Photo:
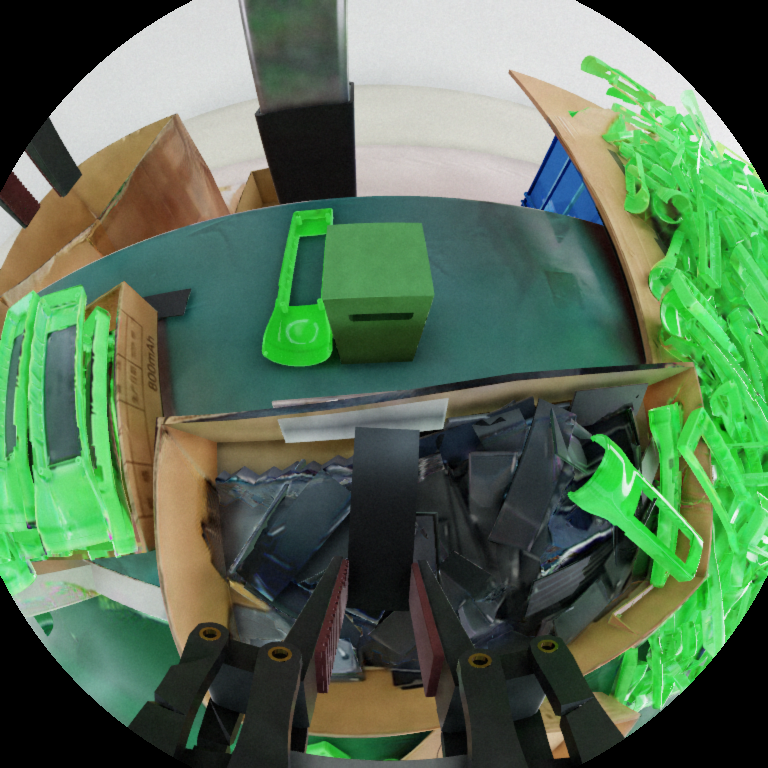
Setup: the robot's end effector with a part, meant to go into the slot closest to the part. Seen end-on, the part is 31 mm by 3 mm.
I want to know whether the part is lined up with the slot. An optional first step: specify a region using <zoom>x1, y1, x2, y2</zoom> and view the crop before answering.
<zoom>150, 250, 570, 670</zoom>
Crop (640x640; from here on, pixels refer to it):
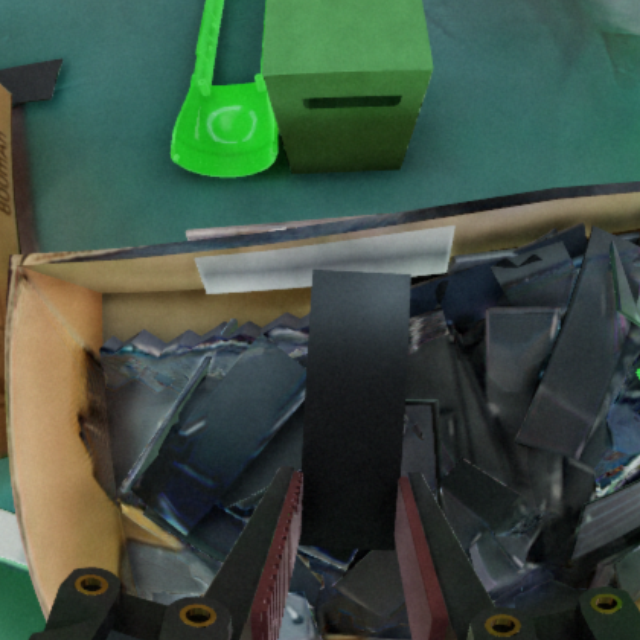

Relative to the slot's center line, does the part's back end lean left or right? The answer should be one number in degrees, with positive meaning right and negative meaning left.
-6.1

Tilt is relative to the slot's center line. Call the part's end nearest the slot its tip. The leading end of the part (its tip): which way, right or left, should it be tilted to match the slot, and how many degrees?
Left, 6.1°

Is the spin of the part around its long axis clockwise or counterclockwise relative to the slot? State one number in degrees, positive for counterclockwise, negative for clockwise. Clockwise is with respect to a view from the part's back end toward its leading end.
2.3

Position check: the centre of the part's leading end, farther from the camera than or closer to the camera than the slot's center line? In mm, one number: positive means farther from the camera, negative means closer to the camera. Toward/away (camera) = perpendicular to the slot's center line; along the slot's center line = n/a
-2.8

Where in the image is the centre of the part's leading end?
[361, 272]

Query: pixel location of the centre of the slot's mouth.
[352, 102]

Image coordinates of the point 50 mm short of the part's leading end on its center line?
[353, 428]

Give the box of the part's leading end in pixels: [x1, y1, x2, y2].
[312, 269, 410, 275]

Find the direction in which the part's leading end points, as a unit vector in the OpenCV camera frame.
[0.05, -0.96, 0.27]

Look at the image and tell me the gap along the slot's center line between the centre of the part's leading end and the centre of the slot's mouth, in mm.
62.7 mm

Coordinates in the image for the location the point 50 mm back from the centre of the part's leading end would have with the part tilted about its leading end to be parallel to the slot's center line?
[370, 428]

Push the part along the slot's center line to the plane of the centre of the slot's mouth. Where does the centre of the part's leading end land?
[351, 98]

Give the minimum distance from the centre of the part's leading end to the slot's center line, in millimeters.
2.8 mm
